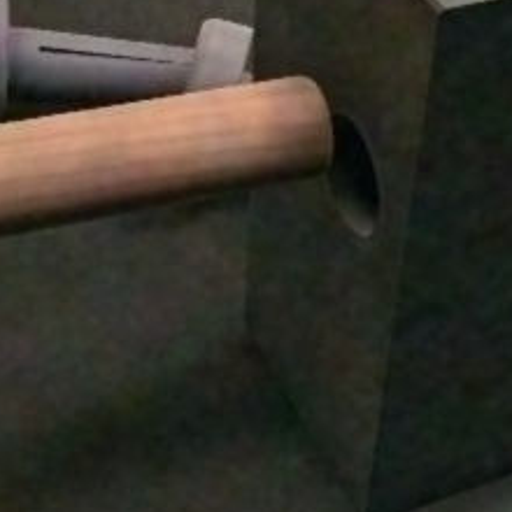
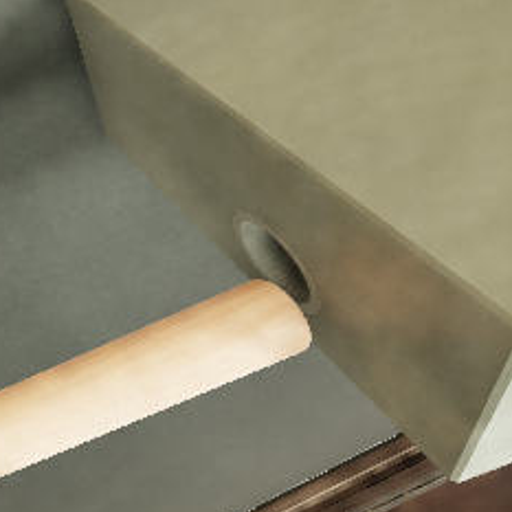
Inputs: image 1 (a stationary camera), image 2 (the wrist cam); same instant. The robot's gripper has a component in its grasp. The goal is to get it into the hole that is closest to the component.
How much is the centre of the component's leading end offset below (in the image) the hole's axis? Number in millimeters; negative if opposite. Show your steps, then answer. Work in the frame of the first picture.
Leading end at (319, 125), hole at (349, 175)
Gap along the axis ≈ 5.0 mm
Pushed straight in, it lands at (352, 117)
Its miss has a component of 55.8 px toward the top of the picture
Scale that way ≈ 7.33 px/mm
Offset = 55.8 / 7.33 = 7.6 mm
Final answer: -7.6
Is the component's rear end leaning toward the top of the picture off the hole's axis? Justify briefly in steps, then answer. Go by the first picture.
Leading end at (319, 125)
30 mm back along its center line: (97, 164)
If it were straight, that would be at (102, 176)
The difference has a component of 13.8 px toward the top of the picture
At about 8.04 px/mm, that's 13.8 / 8.04 = 1.7 mm
Its rear end leans asin(1.7 / 30) = 3° that way, so its leading end points toward the bottom of the picture
Final answer: Yes
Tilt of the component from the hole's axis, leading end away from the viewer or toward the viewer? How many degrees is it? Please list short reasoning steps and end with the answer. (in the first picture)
If it were straight, the component would be seen about 68° from end-on
It's seen about 71° from end-on
Its rear end leans 71 - 68 = 3° away from the viewer, so its leading end points toward the viewer
Final answer: Toward, 3°
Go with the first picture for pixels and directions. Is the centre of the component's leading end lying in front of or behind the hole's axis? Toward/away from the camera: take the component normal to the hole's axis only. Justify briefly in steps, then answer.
The first picture: leading end at (319, 125), hole at (349, 175)
The second picture: leading end at (285, 310), hole at (273, 262)
Let g be the gap along the axis, d the offset away from the first picture's camera, and s the offset downward in the first picture
s ≈ -7.6 mm
In the first picture it looks 2.3 mm out along the axis: 0.92 g + 0.38 d + 0.01 s = 2.3
In the second picture it looks 8.0 mm across the axis (down is positive): -0.94 d - 0.34 s = 8.0
Solving: g = 5.0 mm, d = -5.8 mm
Final answer: In front
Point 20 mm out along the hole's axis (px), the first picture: (216, 209)
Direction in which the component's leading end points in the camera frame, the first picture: [0.92, -0.21, 0.33]
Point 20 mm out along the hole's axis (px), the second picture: (170, 311)
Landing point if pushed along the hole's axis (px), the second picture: (314, 297)
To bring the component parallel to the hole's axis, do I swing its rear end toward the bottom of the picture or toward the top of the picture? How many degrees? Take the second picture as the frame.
Down, 1°
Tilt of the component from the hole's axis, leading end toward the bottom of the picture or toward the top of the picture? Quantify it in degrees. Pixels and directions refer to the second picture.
Down, 1°
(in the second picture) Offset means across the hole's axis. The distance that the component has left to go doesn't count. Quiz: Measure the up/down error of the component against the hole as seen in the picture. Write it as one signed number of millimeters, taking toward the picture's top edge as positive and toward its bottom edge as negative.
-8.2 mm
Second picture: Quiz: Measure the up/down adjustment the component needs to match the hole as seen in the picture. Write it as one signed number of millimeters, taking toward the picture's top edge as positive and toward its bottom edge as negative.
+8.2 mm
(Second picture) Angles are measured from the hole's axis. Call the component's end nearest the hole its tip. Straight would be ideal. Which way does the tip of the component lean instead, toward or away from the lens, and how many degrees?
Away from the lens, 4°
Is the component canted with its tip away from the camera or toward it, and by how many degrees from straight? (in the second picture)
Tip away from the camera, 4°
